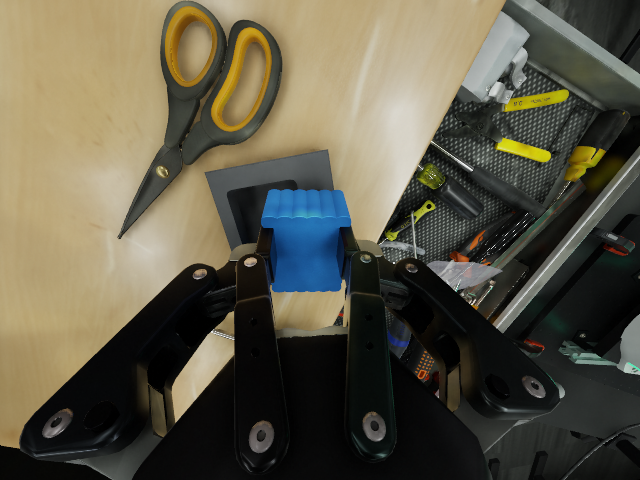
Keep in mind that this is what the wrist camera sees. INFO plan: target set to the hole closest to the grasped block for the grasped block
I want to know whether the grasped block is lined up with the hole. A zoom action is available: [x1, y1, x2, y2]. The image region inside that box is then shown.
[170, 90, 420, 340]
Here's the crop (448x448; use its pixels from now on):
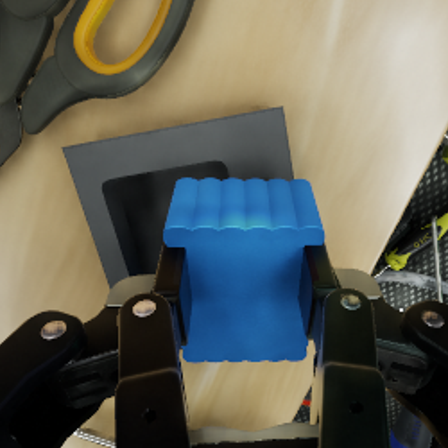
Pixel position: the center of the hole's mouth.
[183, 251]
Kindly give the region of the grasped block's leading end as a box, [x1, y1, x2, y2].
[173, 176, 313, 309]
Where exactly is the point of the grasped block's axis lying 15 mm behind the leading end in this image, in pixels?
[246, 278]
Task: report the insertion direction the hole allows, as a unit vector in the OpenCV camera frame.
[-0.05, -0.35, 0.94]
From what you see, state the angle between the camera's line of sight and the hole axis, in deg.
20
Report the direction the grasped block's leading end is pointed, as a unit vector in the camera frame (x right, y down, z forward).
[-0.07, -0.66, 0.75]
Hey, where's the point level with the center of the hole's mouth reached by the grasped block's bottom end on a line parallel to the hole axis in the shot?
[245, 241]
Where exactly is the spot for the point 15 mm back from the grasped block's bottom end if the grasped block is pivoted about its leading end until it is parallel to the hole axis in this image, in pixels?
[244, 264]
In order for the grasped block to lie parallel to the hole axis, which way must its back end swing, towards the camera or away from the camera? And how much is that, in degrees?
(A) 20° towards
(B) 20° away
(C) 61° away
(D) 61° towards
A
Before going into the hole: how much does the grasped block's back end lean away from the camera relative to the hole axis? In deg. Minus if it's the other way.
20
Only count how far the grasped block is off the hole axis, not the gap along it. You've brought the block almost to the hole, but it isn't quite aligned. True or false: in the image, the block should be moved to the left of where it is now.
True
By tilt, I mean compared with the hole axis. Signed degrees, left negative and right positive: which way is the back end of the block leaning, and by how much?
+8°
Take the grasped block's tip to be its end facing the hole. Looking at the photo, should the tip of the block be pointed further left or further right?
It should be pointed further right.
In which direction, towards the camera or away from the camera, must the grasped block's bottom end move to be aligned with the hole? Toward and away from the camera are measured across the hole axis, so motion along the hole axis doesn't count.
Away
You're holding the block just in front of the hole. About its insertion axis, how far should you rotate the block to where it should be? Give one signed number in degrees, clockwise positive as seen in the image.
-11°
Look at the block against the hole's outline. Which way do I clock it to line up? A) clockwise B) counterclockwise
B
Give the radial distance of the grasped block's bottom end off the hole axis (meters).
0.0257
